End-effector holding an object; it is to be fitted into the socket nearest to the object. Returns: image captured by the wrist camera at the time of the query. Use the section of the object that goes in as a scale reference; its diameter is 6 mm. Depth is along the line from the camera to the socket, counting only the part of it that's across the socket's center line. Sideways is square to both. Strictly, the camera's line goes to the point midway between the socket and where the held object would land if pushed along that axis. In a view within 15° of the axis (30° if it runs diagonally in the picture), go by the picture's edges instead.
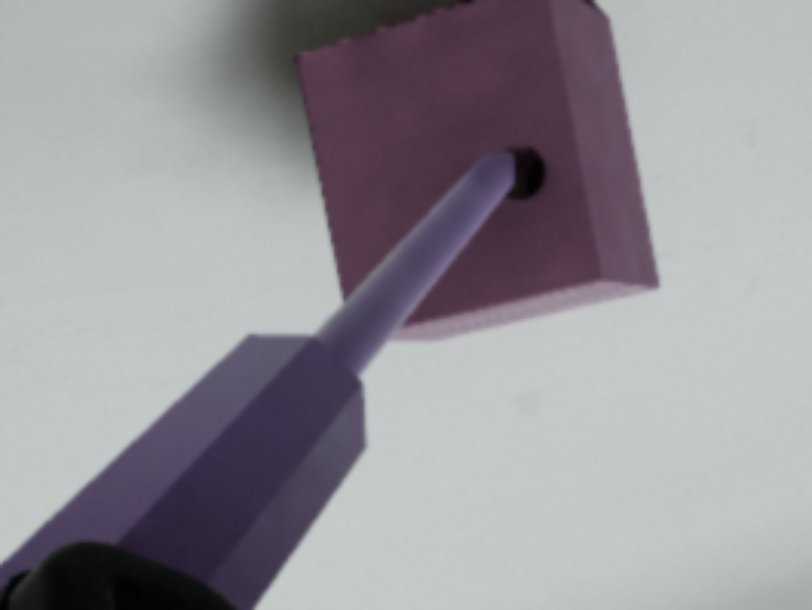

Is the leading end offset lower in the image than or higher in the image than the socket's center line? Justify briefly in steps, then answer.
Leading end at (508, 158), socket at (519, 172)
Gap along the axis ≈ 3.3 mm
Pushed straight in, it lands at (514, 160)
Its miss has a component of 10.1 px toward the top of the picture
Scale that way ≈ 6.75 px/mm
Offset = 10.1 / 6.75 = 1.5 mm
Answer: higher

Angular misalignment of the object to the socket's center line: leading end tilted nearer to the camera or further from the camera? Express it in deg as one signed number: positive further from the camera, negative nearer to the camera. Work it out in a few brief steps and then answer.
Leading end at (508, 158)
50 mm back along its center line: (445, 230)
If it were straight, that would be at (383, 117)
The difference has a component of 85.1 px nearer to the camera
At about 7.46 px/mm, that's 85.1 / 7.46 = 11.4 mm
Its rear end leans asin(11.4 / 50) = 13° that way, so its leading end points further from the camera
Answer: 13

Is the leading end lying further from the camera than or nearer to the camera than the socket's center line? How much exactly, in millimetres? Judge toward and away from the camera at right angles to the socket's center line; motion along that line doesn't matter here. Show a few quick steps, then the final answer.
Leading end at (508, 158), socket at (519, 172)
Gap along the axis ≈ 3.3 mm
Pushed straight in, it lands at (514, 160)
Its miss has a component of 7.5 px further from the camera
Scale that way ≈ 6.19 px/mm
Offset = 7.5 / 6.19 = 1.2 mm
Answer: 1.2 mm further

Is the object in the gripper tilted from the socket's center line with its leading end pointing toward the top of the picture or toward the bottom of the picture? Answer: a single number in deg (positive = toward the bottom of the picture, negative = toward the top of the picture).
-12

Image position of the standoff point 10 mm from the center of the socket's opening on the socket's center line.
(498, 166)

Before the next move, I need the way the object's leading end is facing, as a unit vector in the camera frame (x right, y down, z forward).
[0.24, -0.40, 0.89]

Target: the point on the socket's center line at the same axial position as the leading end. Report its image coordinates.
(512, 170)
